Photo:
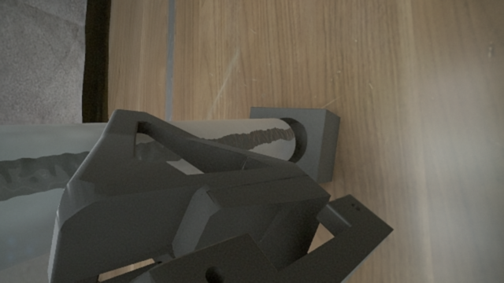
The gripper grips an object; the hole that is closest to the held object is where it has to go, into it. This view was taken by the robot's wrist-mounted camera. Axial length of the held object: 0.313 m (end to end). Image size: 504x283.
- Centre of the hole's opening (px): (283, 141)
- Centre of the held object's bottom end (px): (273, 141)
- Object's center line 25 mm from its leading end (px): (260, 144)
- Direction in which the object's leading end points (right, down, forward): [0.55, -0.09, 0.83]
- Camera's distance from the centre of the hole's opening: 23.0 cm
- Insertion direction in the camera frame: [0.58, 0.08, 0.81]
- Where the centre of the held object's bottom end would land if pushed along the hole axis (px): (276, 142)

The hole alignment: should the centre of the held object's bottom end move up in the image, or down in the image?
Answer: Up

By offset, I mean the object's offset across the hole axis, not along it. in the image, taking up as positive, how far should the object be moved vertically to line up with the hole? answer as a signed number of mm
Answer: +1.7 mm

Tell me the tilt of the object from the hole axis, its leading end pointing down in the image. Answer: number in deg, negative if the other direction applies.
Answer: -10

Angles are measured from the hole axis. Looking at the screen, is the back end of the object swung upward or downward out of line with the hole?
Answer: downward

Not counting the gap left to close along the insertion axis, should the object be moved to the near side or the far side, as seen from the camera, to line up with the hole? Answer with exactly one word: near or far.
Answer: near

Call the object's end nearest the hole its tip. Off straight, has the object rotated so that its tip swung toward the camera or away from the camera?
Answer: Away from the camera
